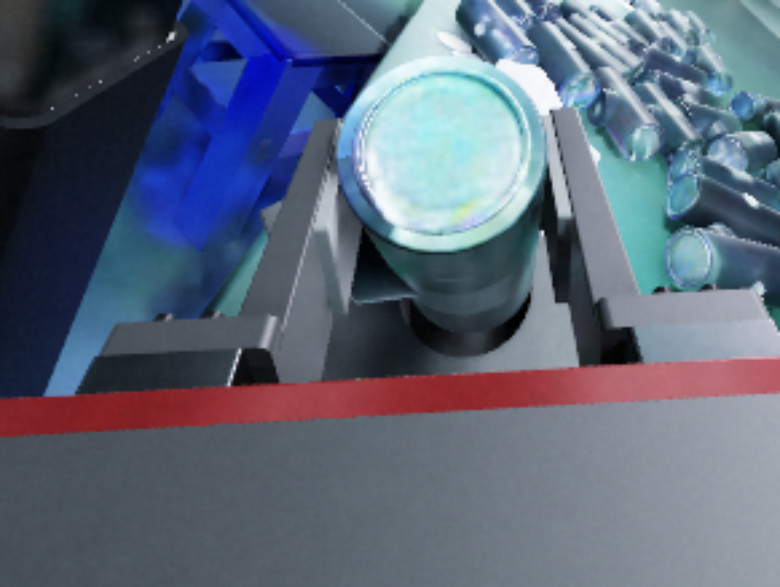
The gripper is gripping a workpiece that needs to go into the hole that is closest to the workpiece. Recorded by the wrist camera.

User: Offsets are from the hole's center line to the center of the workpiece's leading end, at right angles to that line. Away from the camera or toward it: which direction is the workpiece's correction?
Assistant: Toward the camera.

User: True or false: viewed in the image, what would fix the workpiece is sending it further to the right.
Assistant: False

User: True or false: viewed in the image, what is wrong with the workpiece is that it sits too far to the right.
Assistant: True

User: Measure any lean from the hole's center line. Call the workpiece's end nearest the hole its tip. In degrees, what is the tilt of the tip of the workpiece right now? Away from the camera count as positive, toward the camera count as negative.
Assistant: +3.5°
